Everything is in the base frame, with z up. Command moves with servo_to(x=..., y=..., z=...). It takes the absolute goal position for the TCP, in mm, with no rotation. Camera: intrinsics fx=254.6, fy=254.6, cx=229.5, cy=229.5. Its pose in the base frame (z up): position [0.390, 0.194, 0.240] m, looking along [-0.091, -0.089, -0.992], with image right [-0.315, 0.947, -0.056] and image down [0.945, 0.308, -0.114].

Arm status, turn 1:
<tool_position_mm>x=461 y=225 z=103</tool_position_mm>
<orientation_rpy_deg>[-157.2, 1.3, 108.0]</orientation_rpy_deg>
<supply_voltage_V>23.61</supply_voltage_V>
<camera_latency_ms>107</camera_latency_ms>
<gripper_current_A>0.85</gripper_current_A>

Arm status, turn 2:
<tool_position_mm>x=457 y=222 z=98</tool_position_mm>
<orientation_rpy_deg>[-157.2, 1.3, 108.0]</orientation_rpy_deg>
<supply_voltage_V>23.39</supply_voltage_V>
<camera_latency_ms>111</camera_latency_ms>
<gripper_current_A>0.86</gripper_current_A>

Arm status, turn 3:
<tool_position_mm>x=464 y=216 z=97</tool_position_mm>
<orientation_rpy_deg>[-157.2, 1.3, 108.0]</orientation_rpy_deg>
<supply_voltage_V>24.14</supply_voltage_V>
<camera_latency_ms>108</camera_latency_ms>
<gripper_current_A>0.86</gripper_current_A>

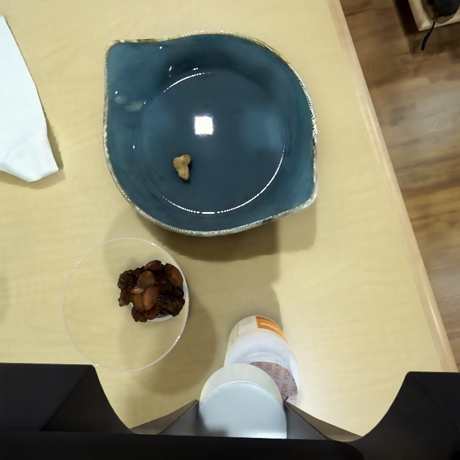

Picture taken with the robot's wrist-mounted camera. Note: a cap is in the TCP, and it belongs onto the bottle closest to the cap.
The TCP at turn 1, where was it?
x=461 y=225 z=103

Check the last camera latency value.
108 ms

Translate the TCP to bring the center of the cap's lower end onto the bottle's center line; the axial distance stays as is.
servo_to(x=457, y=227, z=97)
